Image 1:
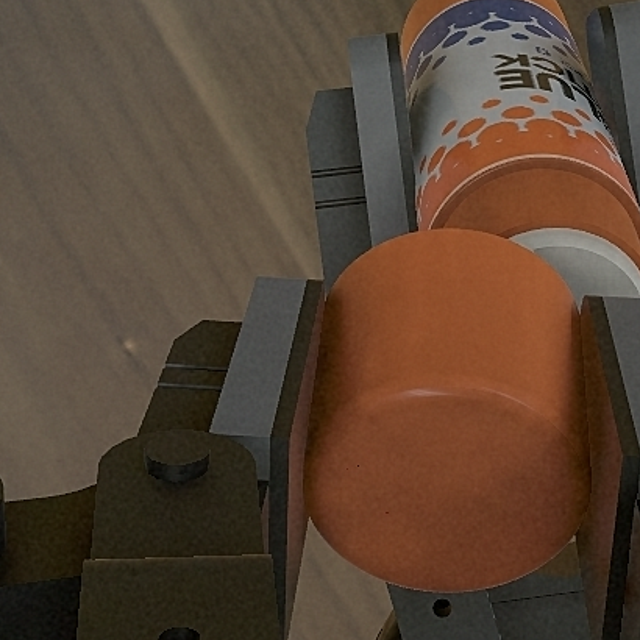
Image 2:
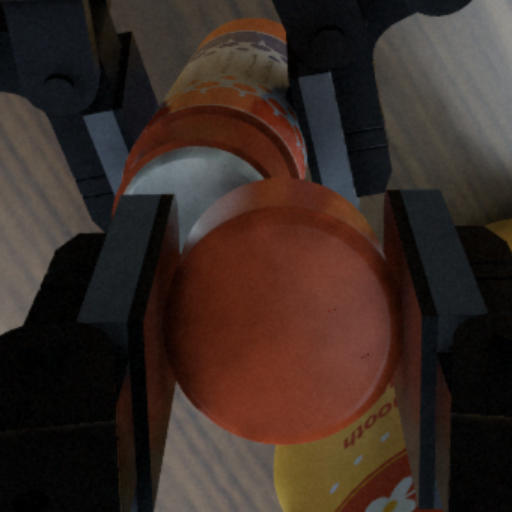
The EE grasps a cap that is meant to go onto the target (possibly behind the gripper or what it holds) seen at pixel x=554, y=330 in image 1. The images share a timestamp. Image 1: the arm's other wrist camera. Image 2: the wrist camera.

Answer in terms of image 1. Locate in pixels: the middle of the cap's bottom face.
[450, 335]

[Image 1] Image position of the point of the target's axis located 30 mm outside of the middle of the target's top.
[593, 482]

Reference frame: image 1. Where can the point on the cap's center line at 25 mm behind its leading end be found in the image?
[446, 501]

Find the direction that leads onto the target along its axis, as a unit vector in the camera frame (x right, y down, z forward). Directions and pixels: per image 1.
[-0.09, -0.47, 0.88]

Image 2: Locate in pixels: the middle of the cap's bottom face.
[282, 281]

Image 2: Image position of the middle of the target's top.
[196, 230]

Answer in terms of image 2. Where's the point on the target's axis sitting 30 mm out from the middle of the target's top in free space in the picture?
[160, 318]

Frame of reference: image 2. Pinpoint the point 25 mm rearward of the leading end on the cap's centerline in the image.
[284, 330]

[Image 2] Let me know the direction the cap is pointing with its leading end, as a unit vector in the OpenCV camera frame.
[-0.02, -0.04, 1.00]

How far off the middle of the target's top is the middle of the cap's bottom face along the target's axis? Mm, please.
8.6 mm

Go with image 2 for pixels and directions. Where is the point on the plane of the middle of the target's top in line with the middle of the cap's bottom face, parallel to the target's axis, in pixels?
[286, 257]

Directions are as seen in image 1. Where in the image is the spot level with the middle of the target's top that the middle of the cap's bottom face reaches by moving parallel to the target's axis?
[445, 297]

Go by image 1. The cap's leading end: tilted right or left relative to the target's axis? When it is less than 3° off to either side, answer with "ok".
Right

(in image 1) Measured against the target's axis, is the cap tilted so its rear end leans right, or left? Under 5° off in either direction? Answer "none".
Left

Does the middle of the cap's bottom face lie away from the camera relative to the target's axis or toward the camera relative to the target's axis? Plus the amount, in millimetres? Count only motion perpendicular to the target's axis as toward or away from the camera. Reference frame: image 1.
Toward, 6.9 mm

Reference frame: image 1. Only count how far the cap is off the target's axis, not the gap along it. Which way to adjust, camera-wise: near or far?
Far.

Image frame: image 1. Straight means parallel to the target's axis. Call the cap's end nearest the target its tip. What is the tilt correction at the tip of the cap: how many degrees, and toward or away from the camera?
8° away from the camera

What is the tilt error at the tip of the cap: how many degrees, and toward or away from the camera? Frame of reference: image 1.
8° toward the camera

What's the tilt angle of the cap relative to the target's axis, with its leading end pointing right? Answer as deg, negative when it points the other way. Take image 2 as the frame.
-2
